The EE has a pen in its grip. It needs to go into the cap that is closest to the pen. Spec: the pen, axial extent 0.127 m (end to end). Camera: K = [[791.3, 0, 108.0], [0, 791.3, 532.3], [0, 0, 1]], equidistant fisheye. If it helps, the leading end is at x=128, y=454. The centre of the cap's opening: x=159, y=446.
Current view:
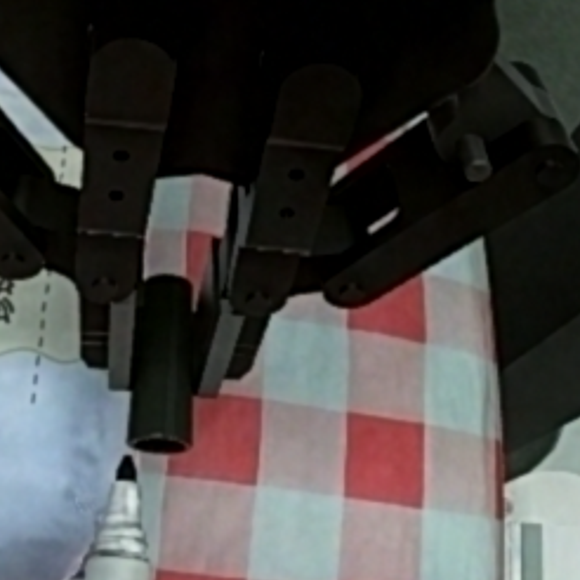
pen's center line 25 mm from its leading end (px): x=120, y=555
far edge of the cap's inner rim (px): x=158, y=452
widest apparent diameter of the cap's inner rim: 53 px
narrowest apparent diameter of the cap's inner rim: 14 px
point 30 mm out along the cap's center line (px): x=152, y=570
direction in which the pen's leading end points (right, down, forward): [0.08, -0.97, 0.21]
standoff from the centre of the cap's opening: 2.1 mm
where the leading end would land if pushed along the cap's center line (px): x=128, y=446
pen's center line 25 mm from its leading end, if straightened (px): x=121, y=557

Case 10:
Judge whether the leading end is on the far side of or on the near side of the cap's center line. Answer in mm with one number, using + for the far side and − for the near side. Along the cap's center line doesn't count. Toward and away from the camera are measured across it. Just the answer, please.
2.0

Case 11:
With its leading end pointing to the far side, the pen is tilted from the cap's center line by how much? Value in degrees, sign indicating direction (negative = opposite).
3.6
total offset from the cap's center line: 7.7 mm
